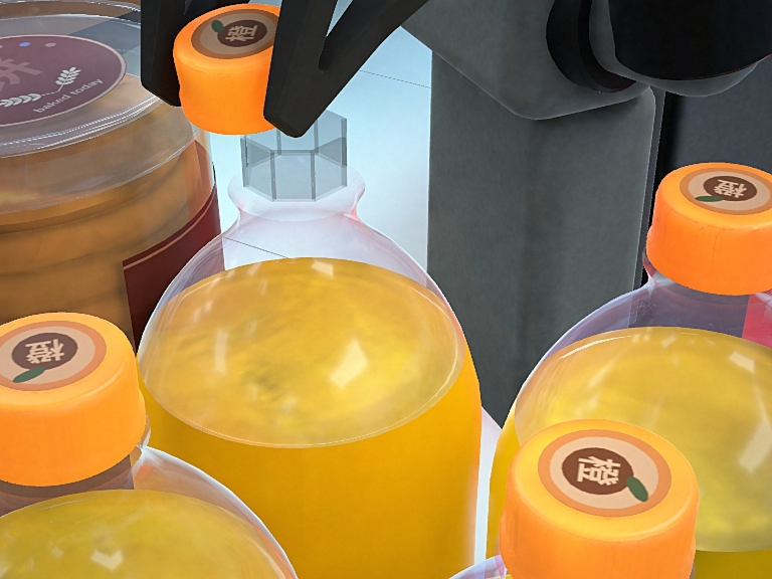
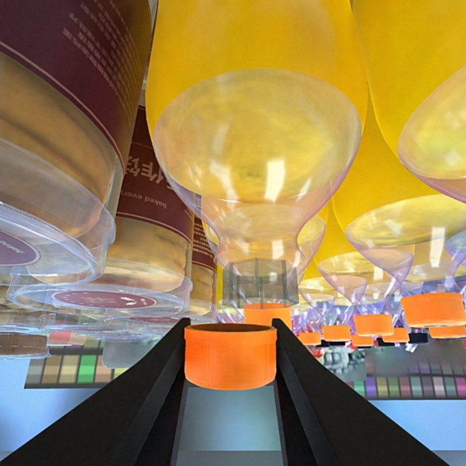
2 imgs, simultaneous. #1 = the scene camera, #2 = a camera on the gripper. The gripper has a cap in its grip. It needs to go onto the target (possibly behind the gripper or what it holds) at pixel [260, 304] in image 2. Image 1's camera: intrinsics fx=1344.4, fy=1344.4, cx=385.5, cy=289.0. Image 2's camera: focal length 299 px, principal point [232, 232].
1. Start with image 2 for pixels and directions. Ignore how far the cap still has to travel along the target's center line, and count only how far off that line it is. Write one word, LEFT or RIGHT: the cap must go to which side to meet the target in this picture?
RIGHT
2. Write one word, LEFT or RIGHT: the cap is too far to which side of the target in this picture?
LEFT
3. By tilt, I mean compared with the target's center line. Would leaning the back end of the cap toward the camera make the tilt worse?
No
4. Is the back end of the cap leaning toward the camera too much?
No
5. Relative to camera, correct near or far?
Near
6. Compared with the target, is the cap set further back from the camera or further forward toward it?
Further back
